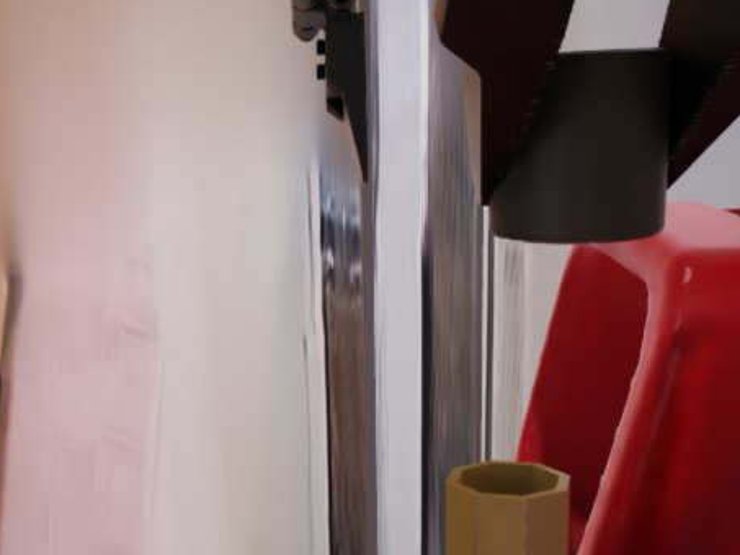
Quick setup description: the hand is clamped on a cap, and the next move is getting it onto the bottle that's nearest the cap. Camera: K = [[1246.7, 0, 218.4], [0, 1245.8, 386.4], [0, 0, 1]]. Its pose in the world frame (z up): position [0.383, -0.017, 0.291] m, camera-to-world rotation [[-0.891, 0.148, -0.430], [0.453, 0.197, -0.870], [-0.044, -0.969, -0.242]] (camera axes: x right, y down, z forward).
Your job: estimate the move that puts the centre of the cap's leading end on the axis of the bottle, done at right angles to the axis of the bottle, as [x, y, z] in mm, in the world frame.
[4.5, -7.4, 0.0]
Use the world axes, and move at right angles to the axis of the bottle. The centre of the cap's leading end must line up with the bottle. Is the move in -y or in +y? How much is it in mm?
-y, 7.4 mm
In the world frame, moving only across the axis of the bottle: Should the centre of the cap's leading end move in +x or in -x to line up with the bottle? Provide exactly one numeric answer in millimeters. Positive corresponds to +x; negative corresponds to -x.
+4.5
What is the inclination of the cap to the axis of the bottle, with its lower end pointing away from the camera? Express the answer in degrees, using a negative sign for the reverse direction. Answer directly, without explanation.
0
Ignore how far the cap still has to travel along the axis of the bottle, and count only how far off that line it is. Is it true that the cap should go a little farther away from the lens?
Yes
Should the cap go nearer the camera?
No
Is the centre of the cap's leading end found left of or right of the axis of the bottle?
right
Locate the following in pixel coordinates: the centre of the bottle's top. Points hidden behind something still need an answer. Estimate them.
(507, 479)
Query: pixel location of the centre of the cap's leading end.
(575, 234)
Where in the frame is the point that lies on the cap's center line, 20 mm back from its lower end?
(578, 76)
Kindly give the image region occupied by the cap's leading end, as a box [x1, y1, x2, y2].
[488, 224, 664, 245]
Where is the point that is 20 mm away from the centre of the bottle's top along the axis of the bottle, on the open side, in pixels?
(509, 340)
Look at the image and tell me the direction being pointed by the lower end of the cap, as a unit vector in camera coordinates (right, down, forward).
[0.05, 0.97, 0.24]
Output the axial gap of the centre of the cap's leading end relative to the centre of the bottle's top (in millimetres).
34.7 mm
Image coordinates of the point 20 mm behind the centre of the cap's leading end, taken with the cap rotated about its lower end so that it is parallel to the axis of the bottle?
(579, 76)
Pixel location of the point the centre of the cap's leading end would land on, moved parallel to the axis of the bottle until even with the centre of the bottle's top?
(568, 487)
